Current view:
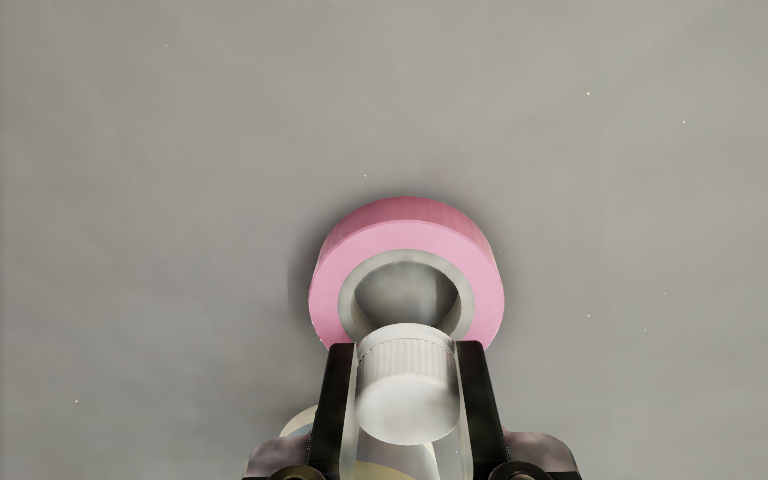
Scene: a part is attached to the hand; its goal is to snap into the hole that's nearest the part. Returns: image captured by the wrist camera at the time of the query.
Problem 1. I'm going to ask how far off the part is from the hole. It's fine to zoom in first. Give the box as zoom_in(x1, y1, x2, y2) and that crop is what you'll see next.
zoom_in(310, 190, 590, 470)
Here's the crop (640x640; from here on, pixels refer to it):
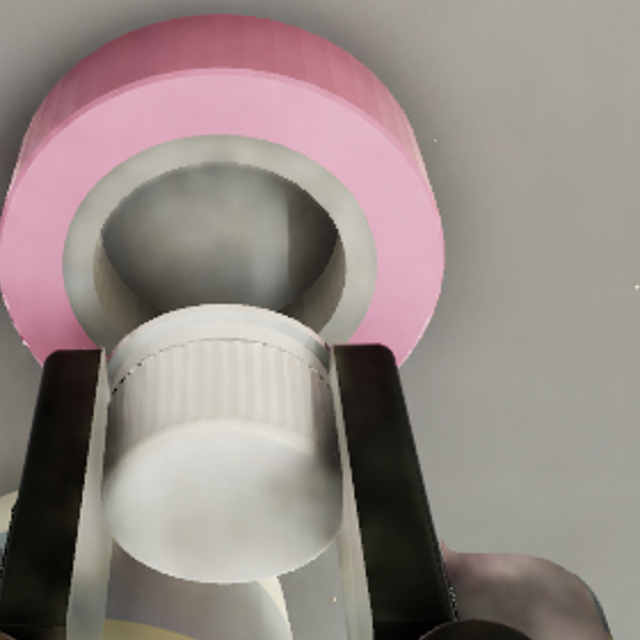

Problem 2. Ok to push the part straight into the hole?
No. Tilt the part's rear end 8° nearer to the camera, pivoting on its leading end. Shift the part 9.2 mm nearer to the camera. Then push it straight in.
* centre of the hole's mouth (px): x=219, y=272
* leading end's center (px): x=221, y=390
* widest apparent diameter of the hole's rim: 254 px
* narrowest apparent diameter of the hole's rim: 209 px
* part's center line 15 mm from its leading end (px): x=224, y=501
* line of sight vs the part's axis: 48°
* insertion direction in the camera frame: [0.03, -0.46, 0.89]
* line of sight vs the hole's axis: 35°
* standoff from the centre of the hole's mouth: 9.8 mm
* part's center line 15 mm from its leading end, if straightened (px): x=222, y=488
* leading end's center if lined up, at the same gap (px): x=219, y=324
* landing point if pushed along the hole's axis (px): x=221, y=336
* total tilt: 8°
